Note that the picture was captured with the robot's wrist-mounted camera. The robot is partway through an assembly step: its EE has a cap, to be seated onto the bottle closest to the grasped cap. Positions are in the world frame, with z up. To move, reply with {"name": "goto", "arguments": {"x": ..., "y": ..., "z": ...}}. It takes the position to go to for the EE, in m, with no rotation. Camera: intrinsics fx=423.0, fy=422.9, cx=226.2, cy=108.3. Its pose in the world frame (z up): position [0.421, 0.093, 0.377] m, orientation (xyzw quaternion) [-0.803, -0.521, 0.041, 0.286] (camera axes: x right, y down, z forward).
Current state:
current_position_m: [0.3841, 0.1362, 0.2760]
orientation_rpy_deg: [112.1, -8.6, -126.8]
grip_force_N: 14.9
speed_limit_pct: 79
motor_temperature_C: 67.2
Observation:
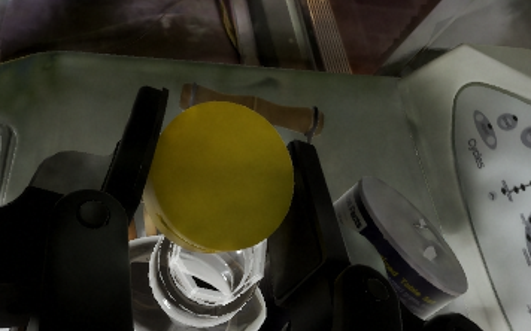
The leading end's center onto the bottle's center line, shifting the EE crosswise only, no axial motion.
{"name": "goto", "arguments": {"x": 0.3976, "y": 0.1398, "z": 0.2760}}

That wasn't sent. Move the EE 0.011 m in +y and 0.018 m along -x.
{"name": "goto", "arguments": {"x": 0.3661, "y": 0.1472, "z": 0.2760}}
